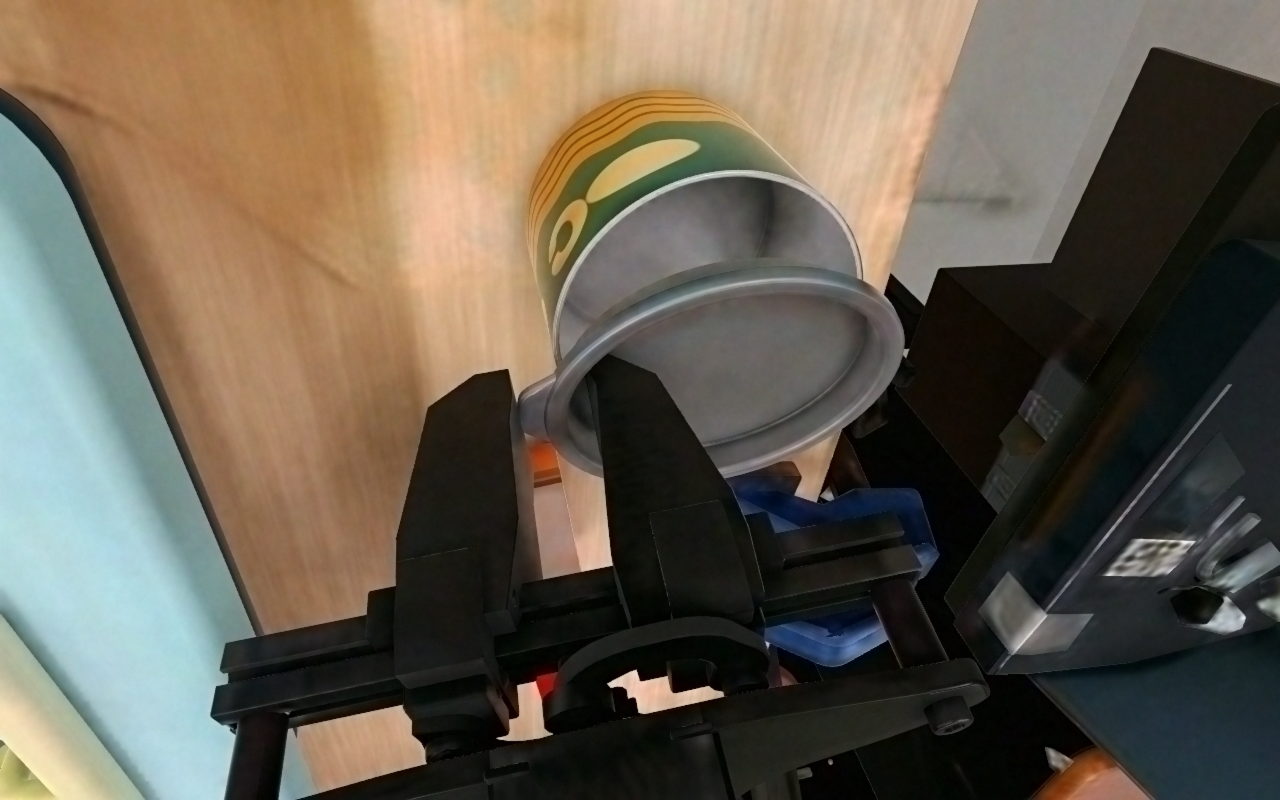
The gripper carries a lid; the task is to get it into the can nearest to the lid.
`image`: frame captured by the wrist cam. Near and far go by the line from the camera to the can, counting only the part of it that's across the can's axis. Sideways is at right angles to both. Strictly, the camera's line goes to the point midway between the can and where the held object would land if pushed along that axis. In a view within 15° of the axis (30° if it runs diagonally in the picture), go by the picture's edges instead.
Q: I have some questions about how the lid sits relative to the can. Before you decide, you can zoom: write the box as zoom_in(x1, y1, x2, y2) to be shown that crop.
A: zoom_in(430, 50, 1030, 650)
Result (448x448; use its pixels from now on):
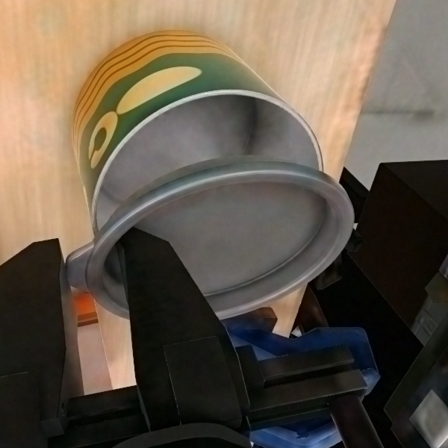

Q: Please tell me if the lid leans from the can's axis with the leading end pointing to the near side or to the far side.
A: Near side

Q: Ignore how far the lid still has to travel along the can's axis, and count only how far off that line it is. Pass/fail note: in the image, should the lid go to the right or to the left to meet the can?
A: To the right

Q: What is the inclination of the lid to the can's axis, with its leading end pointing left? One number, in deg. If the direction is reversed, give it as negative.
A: -10

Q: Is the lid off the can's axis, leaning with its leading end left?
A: No

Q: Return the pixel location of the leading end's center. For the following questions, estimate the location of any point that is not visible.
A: [212, 234]

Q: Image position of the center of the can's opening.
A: [210, 206]

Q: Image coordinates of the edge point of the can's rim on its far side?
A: [248, 277]

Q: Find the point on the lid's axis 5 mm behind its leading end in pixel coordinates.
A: [216, 250]

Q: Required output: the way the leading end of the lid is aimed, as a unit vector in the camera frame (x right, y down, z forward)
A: [-0.19, -0.83, 0.52]

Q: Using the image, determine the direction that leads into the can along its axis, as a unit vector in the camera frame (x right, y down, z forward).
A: [-0.23, -0.61, 0.76]

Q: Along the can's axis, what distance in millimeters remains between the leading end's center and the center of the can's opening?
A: 9.9 mm

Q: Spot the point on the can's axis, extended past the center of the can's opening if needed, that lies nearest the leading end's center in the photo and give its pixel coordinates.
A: [222, 227]

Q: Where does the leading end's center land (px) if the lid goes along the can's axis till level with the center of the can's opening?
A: [201, 213]

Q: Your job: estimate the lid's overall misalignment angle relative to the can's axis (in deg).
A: 19°
